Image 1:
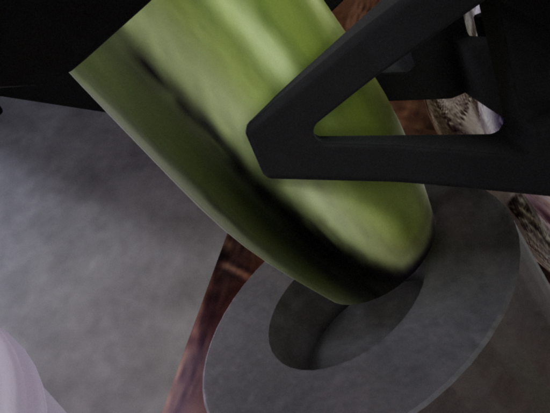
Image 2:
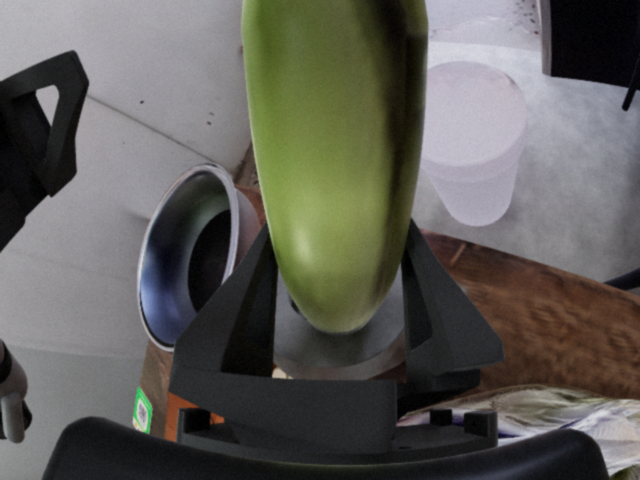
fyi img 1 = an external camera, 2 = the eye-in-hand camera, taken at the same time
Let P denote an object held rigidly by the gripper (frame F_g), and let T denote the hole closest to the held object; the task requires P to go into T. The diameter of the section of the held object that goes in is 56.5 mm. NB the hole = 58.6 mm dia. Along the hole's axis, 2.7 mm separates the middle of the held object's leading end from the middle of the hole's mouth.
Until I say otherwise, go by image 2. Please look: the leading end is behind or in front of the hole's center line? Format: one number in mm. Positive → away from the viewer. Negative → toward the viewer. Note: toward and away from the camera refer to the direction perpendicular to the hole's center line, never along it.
-16.8

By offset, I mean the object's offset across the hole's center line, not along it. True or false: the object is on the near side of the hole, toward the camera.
True

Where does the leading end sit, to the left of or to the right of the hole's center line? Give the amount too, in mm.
Right, 5.6 mm

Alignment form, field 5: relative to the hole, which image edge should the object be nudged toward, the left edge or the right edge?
Left edge

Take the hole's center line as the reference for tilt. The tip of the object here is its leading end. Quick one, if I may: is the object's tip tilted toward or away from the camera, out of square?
Toward

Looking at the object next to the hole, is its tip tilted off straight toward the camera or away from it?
Its tip is tilted off toward the camera.
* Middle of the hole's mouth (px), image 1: (342, 295)
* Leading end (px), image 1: (377, 253)
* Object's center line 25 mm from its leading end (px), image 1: (334, 200)
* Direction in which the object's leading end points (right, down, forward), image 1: [0.61, 0.69, 0.39]
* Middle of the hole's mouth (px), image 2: (329, 286)
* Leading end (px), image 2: (338, 305)
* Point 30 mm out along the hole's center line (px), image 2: (328, 258)
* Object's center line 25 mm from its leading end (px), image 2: (338, 281)
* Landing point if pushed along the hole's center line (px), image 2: (338, 307)
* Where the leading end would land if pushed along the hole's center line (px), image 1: (381, 259)
